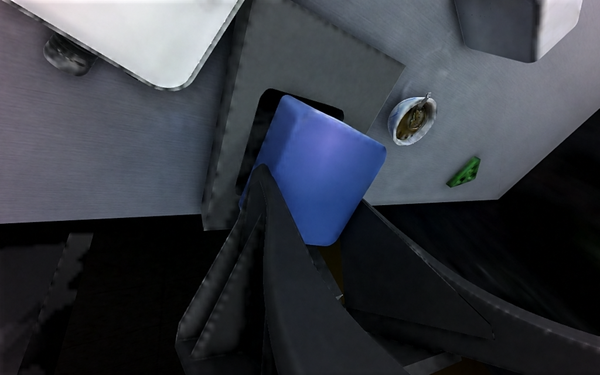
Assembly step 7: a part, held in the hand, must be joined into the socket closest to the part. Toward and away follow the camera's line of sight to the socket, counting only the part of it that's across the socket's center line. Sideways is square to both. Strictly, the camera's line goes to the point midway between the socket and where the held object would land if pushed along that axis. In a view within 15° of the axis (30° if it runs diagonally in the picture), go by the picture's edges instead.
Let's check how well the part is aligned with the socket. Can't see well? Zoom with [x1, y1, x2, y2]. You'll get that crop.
[190, 20, 390, 220]
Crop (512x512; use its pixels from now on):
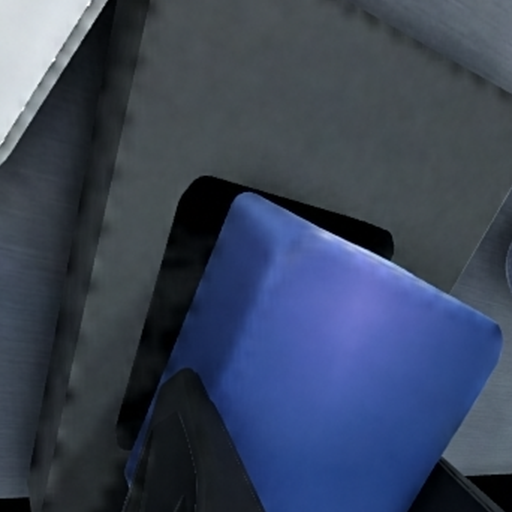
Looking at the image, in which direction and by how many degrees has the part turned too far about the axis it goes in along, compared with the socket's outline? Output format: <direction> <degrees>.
clockwise 8.7
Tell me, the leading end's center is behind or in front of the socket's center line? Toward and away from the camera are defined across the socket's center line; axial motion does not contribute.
behind
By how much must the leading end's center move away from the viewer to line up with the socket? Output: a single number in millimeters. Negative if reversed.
-3
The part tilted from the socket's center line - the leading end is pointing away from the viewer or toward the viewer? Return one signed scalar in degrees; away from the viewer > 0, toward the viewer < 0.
10.8
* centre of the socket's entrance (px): (253, 344)
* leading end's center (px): (274, 375)
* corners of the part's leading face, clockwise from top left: (237, 182), (422, 278), (300, 509), (118, 478)
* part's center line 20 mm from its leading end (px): (308, 411)
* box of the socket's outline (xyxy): [109, 167, 404, 453]
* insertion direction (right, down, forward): [-0.39, -0.64, 0.66]
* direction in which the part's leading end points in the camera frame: [-0.39, -0.47, 0.79]
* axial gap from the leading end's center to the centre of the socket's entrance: 11 mm
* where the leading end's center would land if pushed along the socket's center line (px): (258, 352)
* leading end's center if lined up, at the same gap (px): (268, 368)
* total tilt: 12.1 deg
